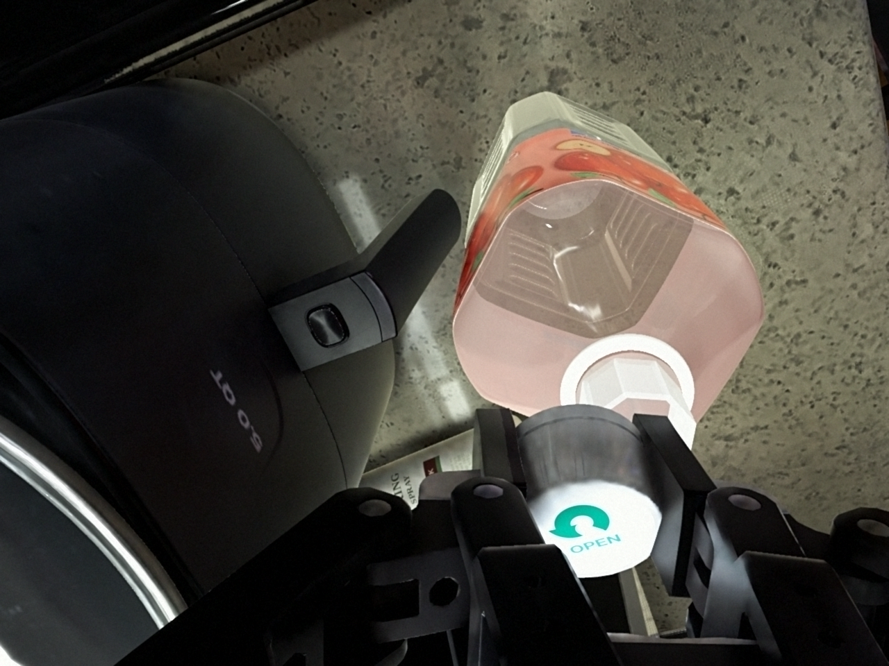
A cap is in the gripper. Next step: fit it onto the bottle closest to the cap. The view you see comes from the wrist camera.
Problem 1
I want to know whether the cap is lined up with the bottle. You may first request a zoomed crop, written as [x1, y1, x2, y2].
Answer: [390, 266, 790, 666]
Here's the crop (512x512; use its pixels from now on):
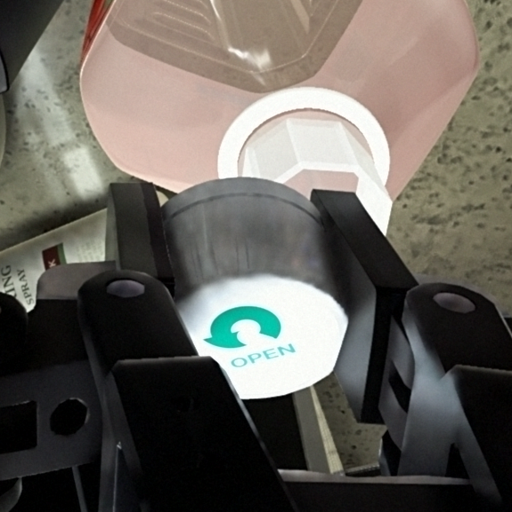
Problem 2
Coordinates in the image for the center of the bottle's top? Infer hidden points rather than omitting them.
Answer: (319, 222)
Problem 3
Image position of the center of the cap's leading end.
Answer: (233, 244)
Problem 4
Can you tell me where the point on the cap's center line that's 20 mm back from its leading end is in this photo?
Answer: (248, 338)
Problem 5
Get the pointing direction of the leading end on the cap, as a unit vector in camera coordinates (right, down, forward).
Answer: [0.03, -0.59, 0.81]
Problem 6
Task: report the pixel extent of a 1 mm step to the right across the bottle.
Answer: 5.8
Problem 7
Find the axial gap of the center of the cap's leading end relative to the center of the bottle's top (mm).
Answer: 6.6 mm
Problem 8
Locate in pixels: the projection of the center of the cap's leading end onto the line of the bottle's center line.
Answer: (326, 242)
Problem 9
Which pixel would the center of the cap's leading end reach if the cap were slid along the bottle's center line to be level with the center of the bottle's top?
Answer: (230, 224)
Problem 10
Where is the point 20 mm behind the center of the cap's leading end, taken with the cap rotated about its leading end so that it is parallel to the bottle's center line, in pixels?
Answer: (246, 317)
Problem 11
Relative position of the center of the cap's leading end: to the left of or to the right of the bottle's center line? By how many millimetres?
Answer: left, 15.2 mm
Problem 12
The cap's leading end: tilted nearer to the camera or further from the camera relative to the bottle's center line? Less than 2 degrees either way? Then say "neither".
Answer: nearer
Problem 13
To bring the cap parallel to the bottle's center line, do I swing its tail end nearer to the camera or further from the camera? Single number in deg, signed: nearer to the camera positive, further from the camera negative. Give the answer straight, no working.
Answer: 12
